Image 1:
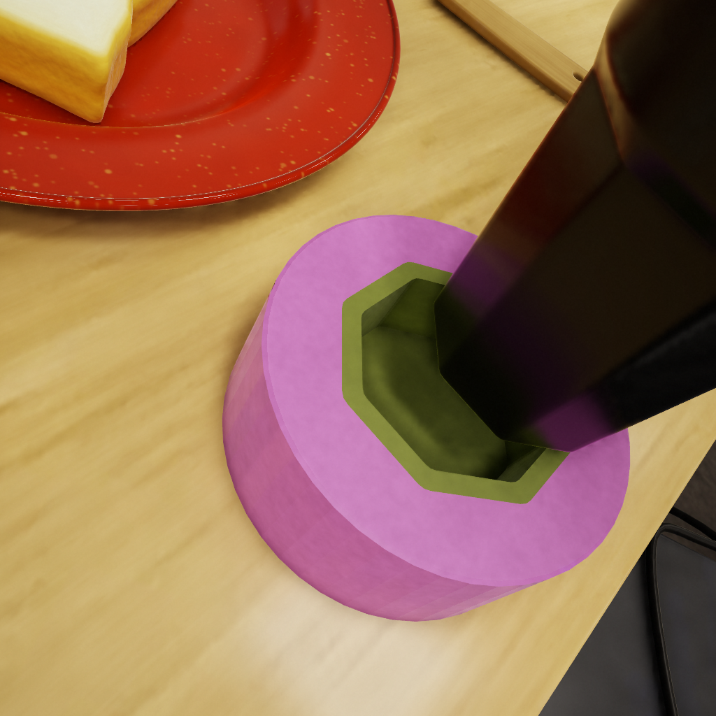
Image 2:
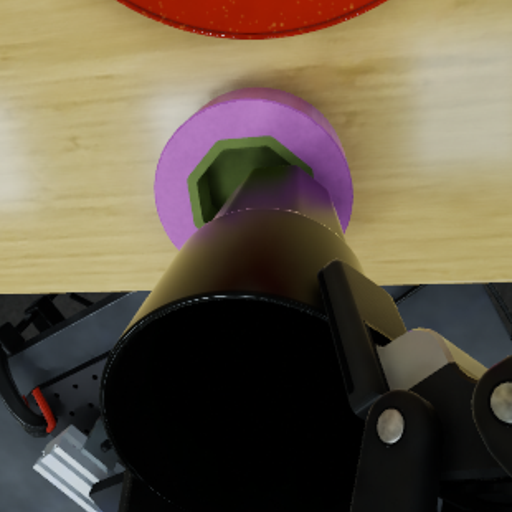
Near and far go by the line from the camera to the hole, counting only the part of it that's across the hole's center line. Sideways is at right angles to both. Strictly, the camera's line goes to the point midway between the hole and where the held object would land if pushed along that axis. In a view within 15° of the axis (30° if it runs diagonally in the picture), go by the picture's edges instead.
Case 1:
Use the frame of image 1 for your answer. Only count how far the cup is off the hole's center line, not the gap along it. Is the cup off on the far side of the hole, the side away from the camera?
Yes
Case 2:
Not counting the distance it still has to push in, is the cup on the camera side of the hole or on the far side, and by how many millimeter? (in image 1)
On the far side, 14 mm.
